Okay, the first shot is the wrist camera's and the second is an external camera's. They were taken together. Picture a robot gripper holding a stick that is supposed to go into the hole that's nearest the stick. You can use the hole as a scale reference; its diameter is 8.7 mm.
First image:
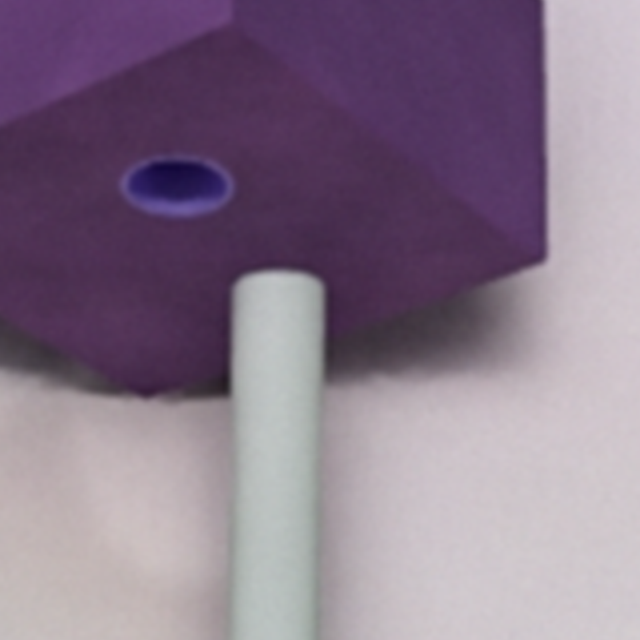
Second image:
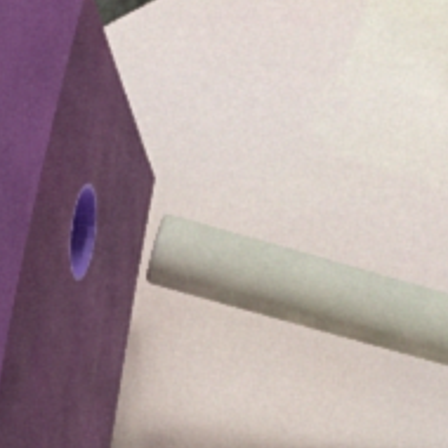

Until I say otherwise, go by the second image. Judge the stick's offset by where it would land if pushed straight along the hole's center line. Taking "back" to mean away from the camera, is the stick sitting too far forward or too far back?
too far back
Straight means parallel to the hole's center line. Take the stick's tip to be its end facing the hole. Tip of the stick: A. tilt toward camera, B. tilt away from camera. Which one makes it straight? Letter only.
B
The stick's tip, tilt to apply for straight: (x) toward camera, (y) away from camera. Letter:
y
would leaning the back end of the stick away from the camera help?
no
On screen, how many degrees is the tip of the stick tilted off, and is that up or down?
9°, up
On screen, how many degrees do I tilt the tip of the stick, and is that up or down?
9°, down
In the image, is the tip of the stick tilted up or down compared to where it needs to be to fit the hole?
up
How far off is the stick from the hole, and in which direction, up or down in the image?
0.8 mm down
